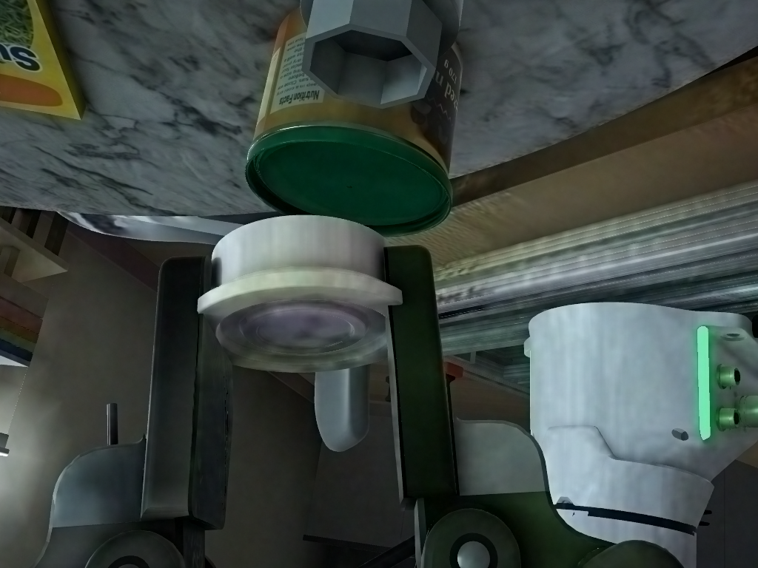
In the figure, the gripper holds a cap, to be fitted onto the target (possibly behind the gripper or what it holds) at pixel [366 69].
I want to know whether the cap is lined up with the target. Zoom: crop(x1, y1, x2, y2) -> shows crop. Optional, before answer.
crop(40, 0, 500, 460)
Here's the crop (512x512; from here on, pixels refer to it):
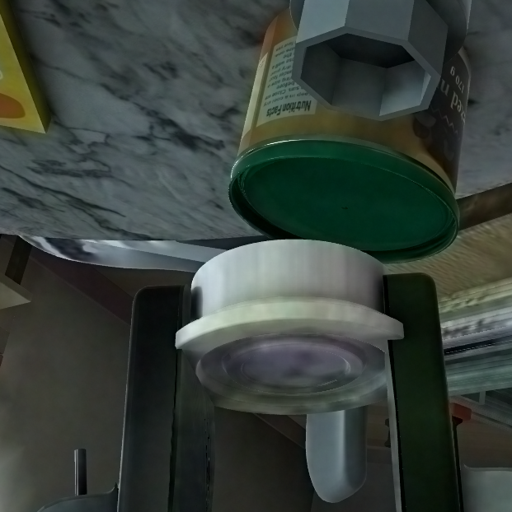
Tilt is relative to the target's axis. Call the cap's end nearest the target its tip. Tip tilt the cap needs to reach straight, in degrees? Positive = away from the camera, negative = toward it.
-8°
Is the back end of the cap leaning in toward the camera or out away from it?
toward
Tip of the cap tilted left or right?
Left
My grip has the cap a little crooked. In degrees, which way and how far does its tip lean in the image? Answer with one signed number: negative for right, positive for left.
11°
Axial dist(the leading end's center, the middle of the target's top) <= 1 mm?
No
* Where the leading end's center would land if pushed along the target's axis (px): (334, 80)
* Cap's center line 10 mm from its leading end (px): (295, 352)
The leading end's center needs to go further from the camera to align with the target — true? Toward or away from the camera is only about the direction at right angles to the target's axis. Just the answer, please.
No
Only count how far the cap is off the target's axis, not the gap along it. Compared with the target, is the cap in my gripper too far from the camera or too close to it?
It's too far from the camera.
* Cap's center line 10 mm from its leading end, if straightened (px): (281, 355)
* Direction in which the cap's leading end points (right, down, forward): [-0.06, -0.90, 0.44]
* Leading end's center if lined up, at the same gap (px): (326, 288)
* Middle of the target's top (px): (364, 77)
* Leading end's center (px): (294, 288)
